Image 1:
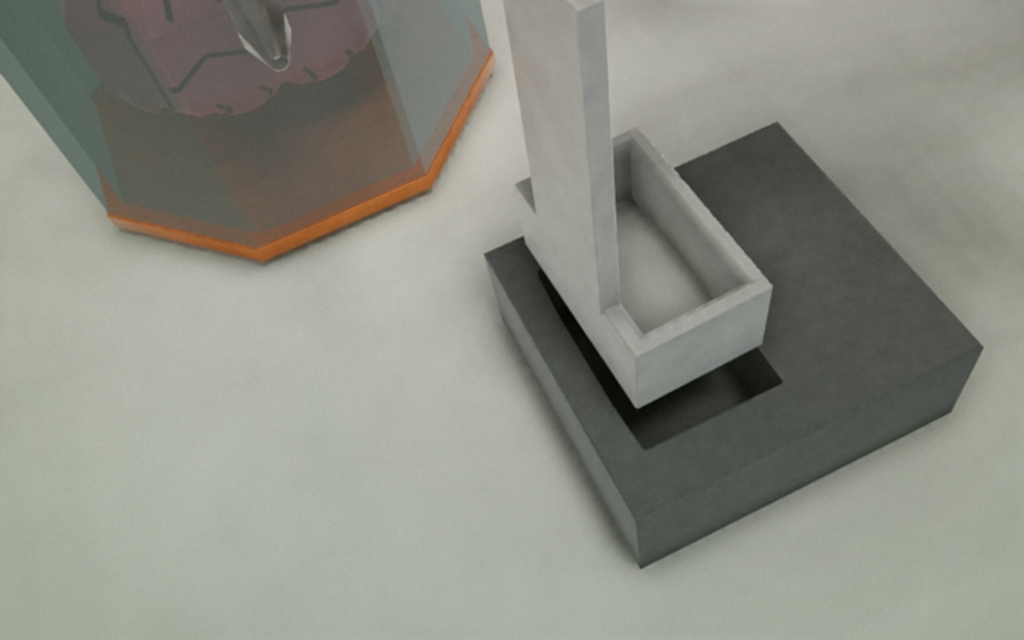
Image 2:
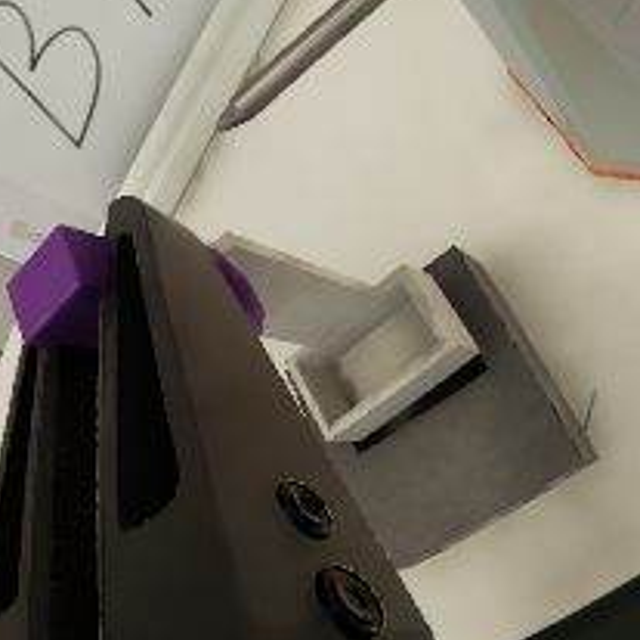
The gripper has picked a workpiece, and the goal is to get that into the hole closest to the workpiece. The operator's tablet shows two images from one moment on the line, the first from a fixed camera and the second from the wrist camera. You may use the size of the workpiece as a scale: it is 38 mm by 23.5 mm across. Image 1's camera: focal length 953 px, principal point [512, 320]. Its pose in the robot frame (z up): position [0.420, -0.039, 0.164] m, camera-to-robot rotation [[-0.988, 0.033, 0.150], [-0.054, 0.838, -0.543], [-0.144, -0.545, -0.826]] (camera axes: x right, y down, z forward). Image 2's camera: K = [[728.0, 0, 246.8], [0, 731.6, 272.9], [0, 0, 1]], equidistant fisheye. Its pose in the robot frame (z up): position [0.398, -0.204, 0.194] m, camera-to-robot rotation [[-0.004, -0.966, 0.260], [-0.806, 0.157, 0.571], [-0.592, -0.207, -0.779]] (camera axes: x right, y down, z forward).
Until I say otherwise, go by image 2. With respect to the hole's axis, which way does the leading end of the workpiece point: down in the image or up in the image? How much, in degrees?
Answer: Up, 1°
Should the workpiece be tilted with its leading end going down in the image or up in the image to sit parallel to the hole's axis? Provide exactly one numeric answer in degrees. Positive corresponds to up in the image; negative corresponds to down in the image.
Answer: -1
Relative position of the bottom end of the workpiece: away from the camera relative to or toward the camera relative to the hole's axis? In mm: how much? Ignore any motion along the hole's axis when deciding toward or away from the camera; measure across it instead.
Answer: Toward, 1.7 mm
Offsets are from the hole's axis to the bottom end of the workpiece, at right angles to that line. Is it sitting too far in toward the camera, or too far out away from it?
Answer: Too far in toward the camera
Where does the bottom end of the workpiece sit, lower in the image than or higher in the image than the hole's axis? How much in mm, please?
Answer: Higher, 2.6 mm
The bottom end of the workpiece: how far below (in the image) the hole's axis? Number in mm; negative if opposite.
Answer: -2.6
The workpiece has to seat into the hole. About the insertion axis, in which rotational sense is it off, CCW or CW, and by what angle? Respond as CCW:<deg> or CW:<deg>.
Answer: CCW:2
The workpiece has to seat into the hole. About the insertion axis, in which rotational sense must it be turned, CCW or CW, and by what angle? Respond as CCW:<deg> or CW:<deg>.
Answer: CW:2
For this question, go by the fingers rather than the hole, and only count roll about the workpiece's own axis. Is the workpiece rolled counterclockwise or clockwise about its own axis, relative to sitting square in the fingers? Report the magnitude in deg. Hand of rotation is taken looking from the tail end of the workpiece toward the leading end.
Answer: Counterclockwise, 1°
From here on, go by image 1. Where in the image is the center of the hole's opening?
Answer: [651, 324]
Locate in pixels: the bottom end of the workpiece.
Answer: [637, 291]
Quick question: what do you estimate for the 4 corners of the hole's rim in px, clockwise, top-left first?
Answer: [532, 272], [659, 214], [783, 382], [640, 452]
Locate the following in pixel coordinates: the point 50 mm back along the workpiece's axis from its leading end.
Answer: [633, 60]
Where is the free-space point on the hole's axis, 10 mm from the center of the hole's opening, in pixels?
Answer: [649, 291]
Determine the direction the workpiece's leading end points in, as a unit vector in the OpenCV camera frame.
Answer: [0.12, 0.54, 0.83]
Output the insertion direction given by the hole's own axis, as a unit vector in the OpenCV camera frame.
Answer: [0.14, 0.54, 0.83]
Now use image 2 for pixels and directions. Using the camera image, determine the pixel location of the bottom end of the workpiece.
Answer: [395, 359]
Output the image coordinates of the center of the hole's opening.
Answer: [398, 371]
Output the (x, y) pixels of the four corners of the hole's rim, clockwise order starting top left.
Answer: [317, 371], [436, 283], [488, 370], [358, 455]
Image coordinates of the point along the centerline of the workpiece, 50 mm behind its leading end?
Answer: [281, 336]
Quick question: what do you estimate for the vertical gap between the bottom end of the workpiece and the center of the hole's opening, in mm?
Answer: 6.7 mm
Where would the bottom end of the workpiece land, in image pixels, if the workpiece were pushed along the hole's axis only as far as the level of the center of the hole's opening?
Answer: [406, 362]
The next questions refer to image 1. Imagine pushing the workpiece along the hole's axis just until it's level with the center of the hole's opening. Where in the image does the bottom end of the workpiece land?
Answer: [639, 313]
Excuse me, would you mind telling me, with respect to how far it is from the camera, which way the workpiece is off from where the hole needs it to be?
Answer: Too far from the camera
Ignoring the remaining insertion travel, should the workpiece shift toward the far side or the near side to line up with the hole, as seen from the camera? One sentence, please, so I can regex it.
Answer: It should shift toward the near side.
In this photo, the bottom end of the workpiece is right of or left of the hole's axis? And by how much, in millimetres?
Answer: Left, 1.9 mm
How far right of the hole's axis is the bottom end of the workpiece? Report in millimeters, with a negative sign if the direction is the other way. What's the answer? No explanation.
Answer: -1.9
